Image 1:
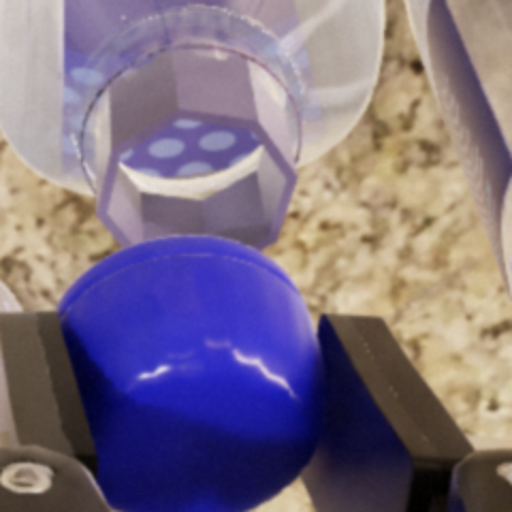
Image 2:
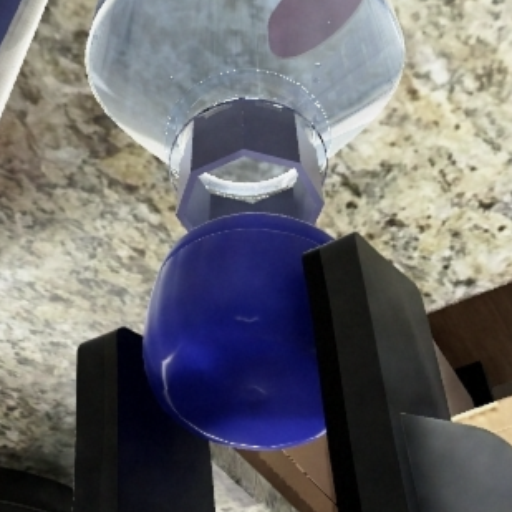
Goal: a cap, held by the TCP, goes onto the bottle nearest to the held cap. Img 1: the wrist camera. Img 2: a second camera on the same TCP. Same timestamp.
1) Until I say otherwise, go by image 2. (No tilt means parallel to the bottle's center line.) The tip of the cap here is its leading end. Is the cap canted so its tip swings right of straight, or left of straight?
Right
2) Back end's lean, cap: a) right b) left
b
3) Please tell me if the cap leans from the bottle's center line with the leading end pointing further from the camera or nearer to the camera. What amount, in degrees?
1° further
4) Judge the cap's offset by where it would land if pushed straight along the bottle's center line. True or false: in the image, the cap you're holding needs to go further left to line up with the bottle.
True
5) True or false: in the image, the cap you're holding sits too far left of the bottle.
False
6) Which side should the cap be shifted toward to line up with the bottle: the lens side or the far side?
the far side
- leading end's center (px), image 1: (174, 329)
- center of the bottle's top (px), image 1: (195, 196)
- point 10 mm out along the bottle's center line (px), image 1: (200, 240)
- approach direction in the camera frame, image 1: [0.04, -0.66, 0.75]
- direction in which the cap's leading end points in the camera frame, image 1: [-0.04, -0.71, 0.70]
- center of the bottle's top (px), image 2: (249, 210)
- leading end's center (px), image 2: (261, 287)
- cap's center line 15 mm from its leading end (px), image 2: (254, 364)
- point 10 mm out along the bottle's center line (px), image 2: (250, 247)
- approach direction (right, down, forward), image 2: [0.00, -0.64, 0.76]
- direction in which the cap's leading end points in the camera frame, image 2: [0.10, -0.63, 0.77]
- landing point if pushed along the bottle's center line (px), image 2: (257, 188)
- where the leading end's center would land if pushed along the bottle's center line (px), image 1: (164, 216)
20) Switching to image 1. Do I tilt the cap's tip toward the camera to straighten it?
No.
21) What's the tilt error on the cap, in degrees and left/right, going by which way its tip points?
4° left
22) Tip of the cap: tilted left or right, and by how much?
Left by 4°
